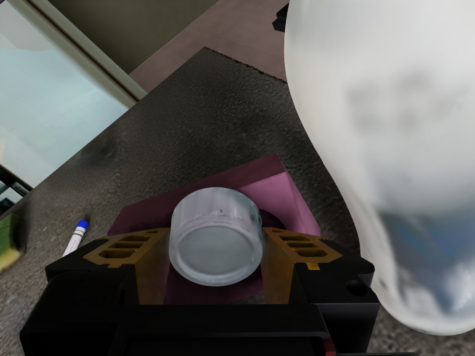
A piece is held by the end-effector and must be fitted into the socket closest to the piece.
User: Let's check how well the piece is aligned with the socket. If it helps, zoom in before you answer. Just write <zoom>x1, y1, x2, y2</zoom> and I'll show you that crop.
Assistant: <zoom>80, 110, 320, 350</zoom>
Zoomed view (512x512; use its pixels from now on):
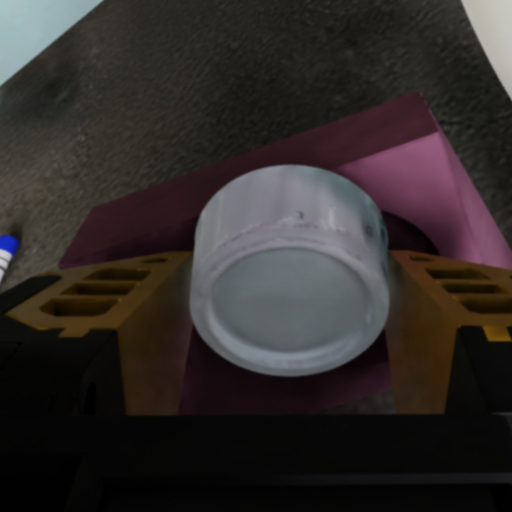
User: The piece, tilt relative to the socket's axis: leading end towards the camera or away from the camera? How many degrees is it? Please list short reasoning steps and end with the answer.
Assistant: If it were straight, the piece would be seen about 31° from end-on
It's seen about 40° from end-on
Its back end leans 40 - 31 = 9° away from the camera, so its leading end points towards the camera
Final answer: Towards, 9 degrees
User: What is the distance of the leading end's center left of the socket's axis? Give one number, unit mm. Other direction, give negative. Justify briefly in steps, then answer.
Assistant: Leading end at [292, 242], socket at [351, 291]
Gap along the axis ≈ 6.8 mm
Pushed straight in, it lands at [292, 228]
Its miss has a component of 56.6 px left
Scale that way ≈ 3.91 px/mm
Offset = 56.6 / 3.91 = 14.5 mm
Final answer: 14.5
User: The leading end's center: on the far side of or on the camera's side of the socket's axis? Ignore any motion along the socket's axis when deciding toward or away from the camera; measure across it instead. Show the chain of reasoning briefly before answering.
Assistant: Leading end at [292, 242], socket at [351, 291]
Gap along the axis ≈ 6.8 mm
Pushed straight in, it lands at [292, 228]
Its miss has a component of 65.4 px towards the camera
Scale that way ≈ 3.35 px/mm
Offset = 65.4 / 3.35 = 19.5 mm
Final answer: Camera's side
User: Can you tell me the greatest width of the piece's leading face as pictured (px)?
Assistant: 191 px
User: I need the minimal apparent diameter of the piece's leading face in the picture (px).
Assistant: 148 px
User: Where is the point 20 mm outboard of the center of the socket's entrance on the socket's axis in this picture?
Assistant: [356, 341]
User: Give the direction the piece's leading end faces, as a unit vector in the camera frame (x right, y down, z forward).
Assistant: [-0.03, -0.53, 0.85]
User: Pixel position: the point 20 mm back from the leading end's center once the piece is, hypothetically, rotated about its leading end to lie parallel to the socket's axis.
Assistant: [290, 291]
